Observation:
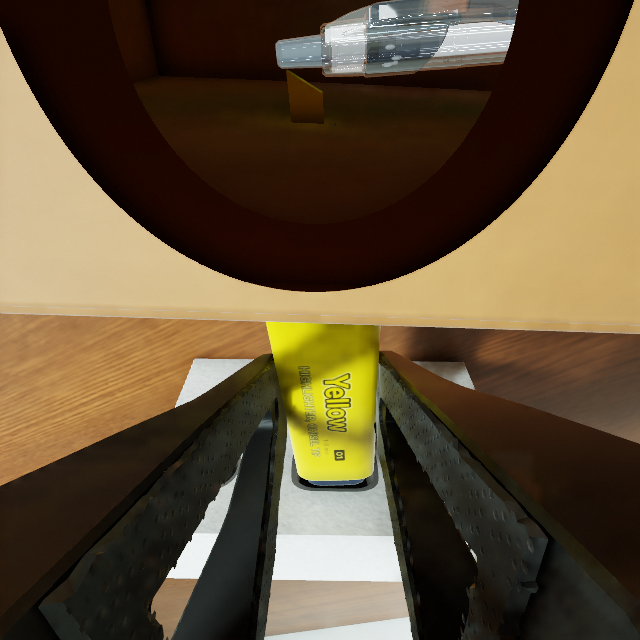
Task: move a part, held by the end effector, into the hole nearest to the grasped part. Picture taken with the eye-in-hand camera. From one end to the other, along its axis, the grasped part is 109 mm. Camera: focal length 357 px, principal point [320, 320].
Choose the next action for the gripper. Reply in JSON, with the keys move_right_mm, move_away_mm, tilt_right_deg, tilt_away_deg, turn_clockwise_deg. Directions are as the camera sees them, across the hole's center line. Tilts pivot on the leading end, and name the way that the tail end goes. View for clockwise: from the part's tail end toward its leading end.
{"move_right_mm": -0.6, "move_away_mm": 3.0, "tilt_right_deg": 4, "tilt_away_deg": 0, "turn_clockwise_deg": 0}
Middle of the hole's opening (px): [334, 466]
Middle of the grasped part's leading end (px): [336, 472]
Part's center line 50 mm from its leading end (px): [327, 365]
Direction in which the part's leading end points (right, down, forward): [0.07, 0.78, 0.62]
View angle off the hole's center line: 29°
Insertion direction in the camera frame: [-0.01, 0.78, 0.63]
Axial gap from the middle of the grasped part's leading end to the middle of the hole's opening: 0.0017 m
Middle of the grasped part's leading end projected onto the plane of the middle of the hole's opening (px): [335, 475]
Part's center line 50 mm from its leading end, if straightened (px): [343, 366]
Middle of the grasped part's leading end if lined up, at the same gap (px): [334, 464]
